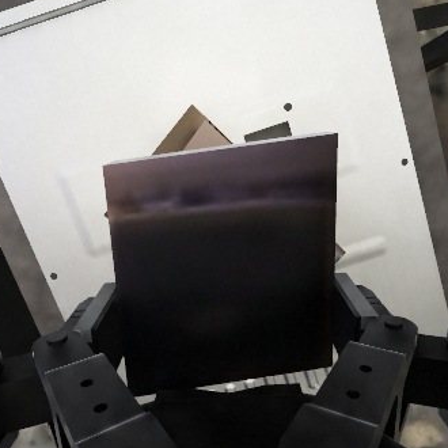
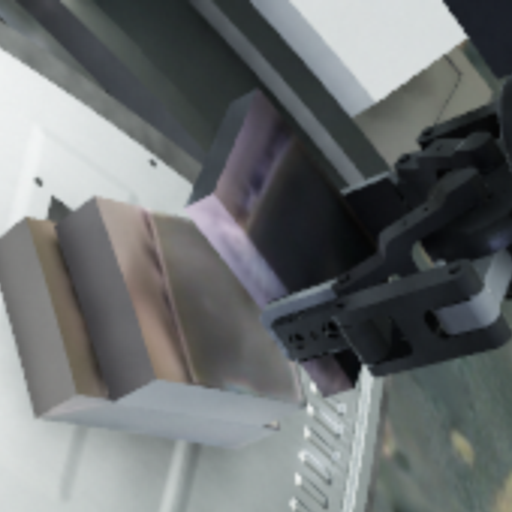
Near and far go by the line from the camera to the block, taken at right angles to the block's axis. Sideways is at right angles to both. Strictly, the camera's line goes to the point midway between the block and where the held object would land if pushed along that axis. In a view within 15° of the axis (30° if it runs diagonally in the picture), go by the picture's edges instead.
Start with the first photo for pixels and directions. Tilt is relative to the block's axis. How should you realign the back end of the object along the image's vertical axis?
Tilt it up
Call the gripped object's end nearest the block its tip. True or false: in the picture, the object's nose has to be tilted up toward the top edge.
False
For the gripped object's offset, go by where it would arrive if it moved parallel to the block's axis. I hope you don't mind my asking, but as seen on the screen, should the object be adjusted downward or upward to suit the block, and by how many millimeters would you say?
Downward, 5 mm
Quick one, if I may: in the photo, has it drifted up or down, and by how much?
Up, 5 mm
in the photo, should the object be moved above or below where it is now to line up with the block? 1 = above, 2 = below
2
